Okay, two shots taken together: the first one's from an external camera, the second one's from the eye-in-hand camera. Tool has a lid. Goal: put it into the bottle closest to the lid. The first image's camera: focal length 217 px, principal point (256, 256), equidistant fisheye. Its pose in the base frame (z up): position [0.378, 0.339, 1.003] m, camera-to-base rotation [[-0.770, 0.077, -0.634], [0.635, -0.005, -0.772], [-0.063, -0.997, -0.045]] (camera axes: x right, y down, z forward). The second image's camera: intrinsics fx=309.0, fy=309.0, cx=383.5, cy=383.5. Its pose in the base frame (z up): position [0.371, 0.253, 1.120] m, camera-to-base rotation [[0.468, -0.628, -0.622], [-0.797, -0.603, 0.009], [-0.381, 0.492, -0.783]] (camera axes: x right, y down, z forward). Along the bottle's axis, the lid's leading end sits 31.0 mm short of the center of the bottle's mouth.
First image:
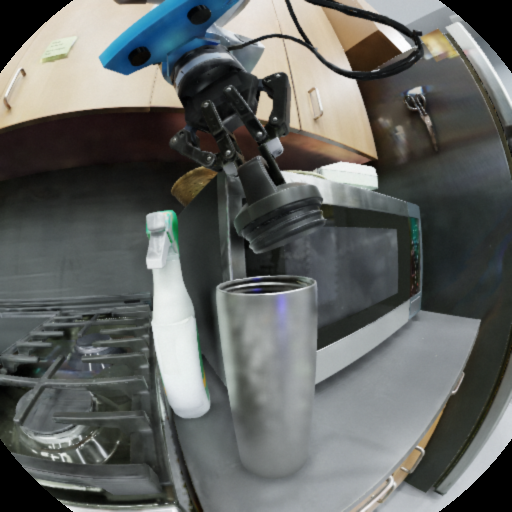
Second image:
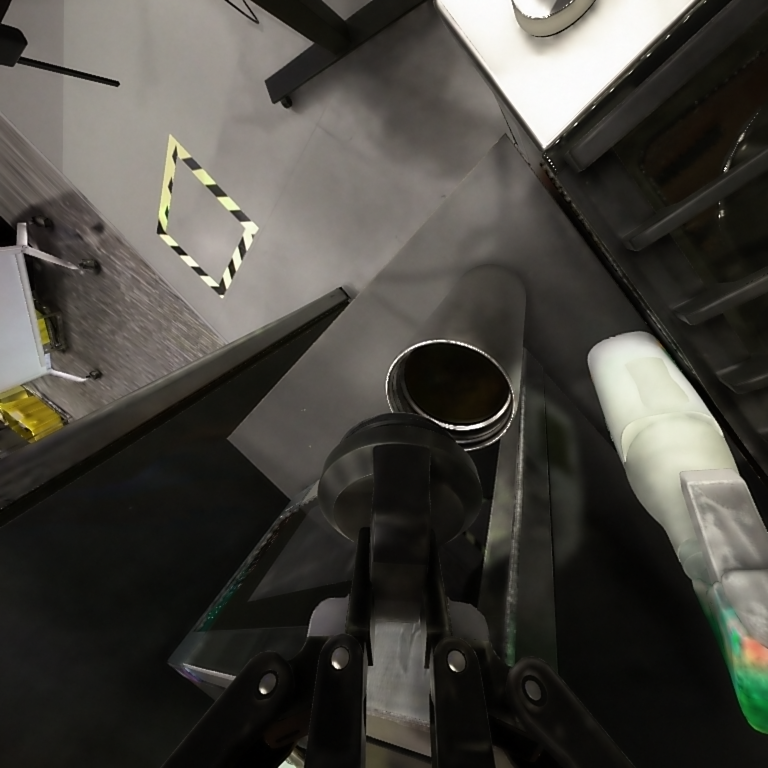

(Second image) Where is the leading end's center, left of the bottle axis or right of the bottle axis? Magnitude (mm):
9.9 mm left
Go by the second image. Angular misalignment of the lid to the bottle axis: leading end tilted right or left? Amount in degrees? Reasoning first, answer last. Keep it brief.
Leading end at (399, 457)
50 mm back along its center line: (397, 547)
If it were straight, that would be at (357, 539)
The difference has a component of 40.1 px right
At about 2.52 px/mm, that's 40.1 / 2.52 = 15.9 mm
Its tail end leans asin(15.9 / 50) = 19° that way, so its leading end points left
So: 19° left
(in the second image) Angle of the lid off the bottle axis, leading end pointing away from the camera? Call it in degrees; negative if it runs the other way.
6
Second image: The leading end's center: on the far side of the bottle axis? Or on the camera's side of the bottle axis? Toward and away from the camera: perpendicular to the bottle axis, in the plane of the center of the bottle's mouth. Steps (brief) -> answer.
The second image: leading end at (399, 457), bottle at (445, 400)
The first image: leading end at (290, 240), bottle at (266, 283)
Let g be the gap along the axis, d the offset away from the second image's camera, and s the offset to the right in the second image
s ≈ -9.9 mm
In the second image it looks 37.5 mm out along the axis: 0.58 g + 0.81 d + 0.04 s = 37.5
In the first image it looks 33.2 mm out along the axis: 0.98 g + 0.14 d + 0.09 s = 33.2
Solving: g = 31.3 mm, d = 24.4 mm
So: far side
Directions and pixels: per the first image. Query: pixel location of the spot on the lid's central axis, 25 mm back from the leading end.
(278, 212)
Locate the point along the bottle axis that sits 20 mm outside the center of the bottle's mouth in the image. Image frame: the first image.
(264, 256)
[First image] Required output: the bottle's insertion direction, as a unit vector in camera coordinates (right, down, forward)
[0.06, 1.00, 0.04]
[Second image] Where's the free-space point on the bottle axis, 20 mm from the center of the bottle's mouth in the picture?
(436, 421)
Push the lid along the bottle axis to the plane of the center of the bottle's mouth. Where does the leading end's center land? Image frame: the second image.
(416, 422)
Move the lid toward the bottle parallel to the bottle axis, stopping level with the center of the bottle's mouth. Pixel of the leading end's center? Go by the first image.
(292, 278)
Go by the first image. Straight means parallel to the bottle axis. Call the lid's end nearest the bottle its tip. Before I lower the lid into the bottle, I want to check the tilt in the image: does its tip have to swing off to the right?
No
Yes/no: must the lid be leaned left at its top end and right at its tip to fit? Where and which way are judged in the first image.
no
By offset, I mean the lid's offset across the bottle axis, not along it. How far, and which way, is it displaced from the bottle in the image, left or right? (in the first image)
20.6 mm right
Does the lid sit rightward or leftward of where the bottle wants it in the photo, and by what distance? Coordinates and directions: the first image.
Rightward, 20.6 mm
